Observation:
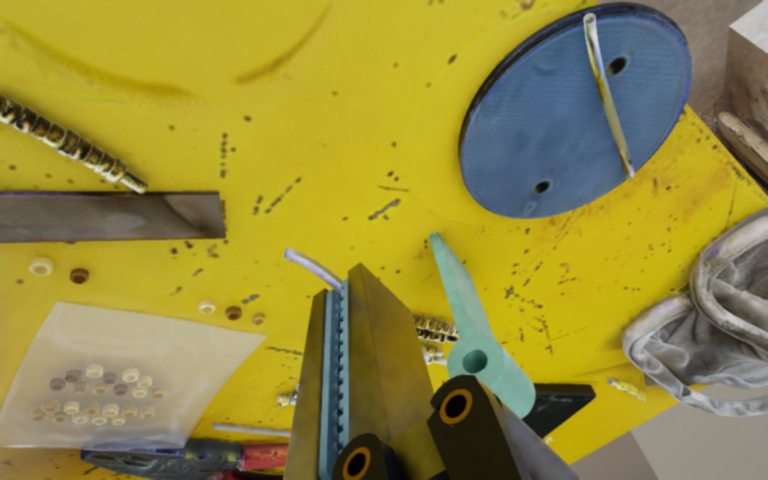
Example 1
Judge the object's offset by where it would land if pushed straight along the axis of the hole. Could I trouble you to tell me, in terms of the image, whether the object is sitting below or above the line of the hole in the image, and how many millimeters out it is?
Below, 6.9 mm

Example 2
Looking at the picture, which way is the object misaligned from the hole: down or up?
Down

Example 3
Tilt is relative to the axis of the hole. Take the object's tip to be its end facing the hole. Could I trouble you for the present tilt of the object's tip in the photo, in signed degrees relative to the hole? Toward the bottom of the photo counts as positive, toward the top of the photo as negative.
+15°

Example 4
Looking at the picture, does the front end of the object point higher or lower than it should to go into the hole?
lower

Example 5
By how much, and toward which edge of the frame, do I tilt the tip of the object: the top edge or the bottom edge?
15° toward the top edge

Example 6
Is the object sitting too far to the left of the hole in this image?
Yes

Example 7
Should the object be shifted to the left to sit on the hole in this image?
No

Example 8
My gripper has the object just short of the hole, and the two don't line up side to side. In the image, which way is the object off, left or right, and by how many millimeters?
Left, 7.2 mm

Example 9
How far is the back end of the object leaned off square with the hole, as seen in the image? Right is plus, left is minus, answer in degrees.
-16°
